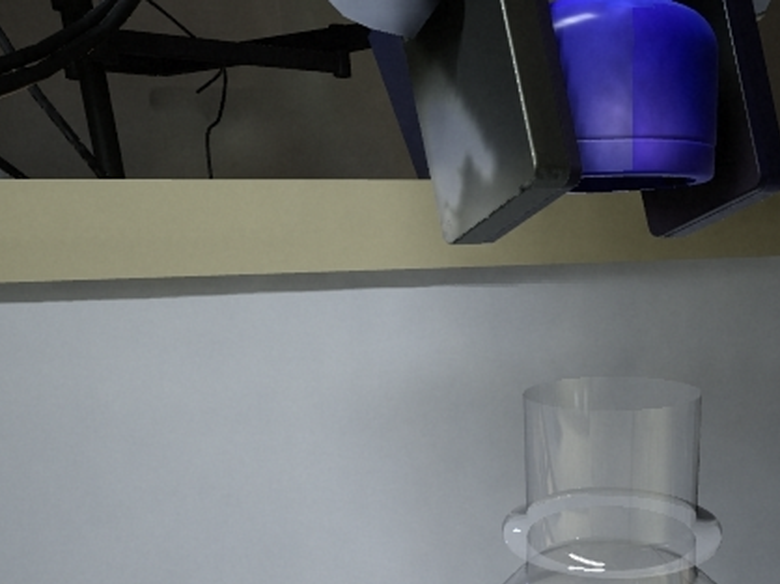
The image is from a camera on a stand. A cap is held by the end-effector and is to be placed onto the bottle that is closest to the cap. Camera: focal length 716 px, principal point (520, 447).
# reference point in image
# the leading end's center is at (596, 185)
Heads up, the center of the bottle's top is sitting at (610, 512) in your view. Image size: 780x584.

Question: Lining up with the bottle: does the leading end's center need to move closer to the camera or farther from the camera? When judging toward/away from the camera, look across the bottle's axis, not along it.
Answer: closer
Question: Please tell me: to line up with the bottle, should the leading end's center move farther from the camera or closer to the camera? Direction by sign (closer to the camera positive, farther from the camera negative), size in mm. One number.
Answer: 1.3
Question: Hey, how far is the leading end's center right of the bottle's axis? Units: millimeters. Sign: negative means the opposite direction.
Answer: -2.1
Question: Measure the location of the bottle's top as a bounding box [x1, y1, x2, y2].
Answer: [511, 481, 711, 552]
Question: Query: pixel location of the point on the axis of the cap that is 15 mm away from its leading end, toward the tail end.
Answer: (596, 63)
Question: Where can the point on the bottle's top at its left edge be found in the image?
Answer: (511, 511)
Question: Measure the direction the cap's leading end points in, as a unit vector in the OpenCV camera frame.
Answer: [0.03, 0.96, 0.27]
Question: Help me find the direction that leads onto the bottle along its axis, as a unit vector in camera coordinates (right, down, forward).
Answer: [0.03, 0.96, 0.27]
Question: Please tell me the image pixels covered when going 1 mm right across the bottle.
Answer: 6.7
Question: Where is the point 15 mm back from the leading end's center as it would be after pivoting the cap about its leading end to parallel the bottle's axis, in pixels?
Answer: (596, 63)
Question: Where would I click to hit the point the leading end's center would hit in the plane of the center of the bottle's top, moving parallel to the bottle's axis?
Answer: (596, 509)
